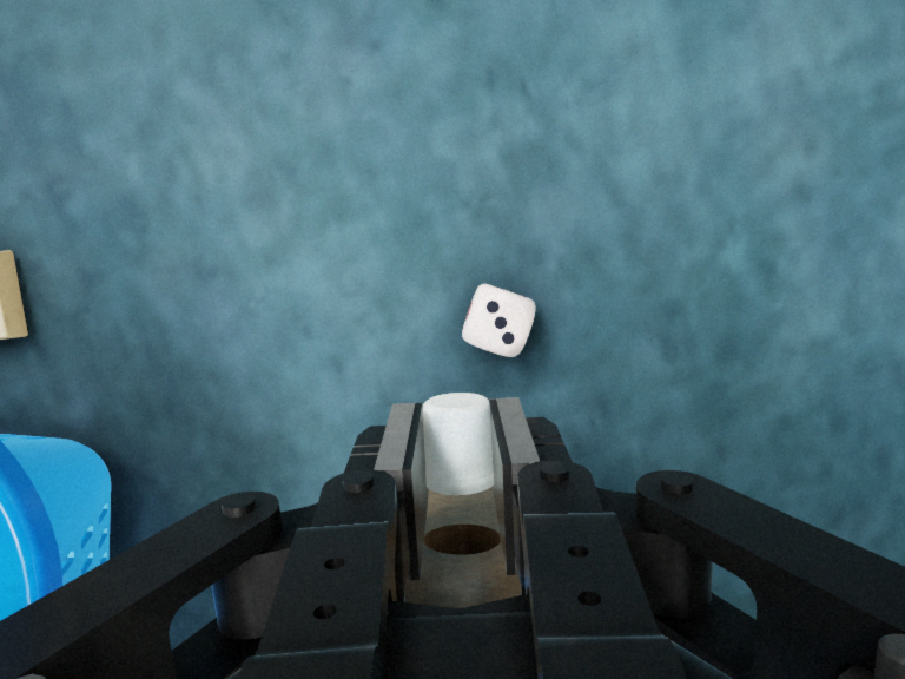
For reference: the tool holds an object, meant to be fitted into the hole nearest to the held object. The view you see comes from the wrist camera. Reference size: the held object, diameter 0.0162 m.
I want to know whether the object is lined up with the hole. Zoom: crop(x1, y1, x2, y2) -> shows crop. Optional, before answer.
crop(340, 370, 590, 620)
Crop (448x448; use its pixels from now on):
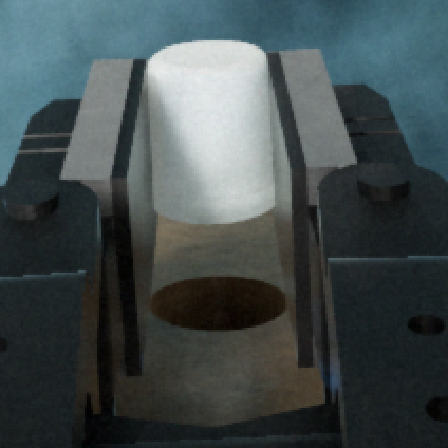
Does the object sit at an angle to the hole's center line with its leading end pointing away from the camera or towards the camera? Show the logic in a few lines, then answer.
Leading end at (215, 198)
10 mm back along its center line: (211, 122)
If it were straight, that would be at (213, 120)
The difference has a component of 1.6 px towards the camera
At about 1.97 px/mm, that's 1.6 / 1.97 = 0.8 mm
Its back end leans asin(0.8 / 10) = 5° that way, so its leading end points away from the camera
=> away
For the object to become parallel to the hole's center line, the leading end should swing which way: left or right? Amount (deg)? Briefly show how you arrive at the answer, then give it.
Leading end at (215, 198)
10 mm back along its center line: (211, 122)
If it were straight, that would be at (213, 120)
The difference has a component of 2.3 px left
At about 8.07 px/mm, that's 2.3 / 8.07 = 0.3 mm
Its back end leans asin(0.3 / 10) = 2° that way, so its leading end points right
=> 2 deg left
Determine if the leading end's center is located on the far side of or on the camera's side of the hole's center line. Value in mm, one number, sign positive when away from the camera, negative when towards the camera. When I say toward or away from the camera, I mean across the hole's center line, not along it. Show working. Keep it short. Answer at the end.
Leading end at (215, 198), hole at (218, 301)
Gap along the axis ≈ 14.8 mm
Pushed straight in, it lands at (217, 312)
Its miss has a component of 10.9 px towards the camera
Scale that way ≈ 3.09 px/mm
Offset = 10.9 / 3.09 = 3.5 mm
=> -3.5
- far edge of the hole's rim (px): (218, 276)
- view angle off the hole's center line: 68 deg
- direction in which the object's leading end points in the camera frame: [0.05, 0.98, 0.18]
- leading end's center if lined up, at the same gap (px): (216, 190)
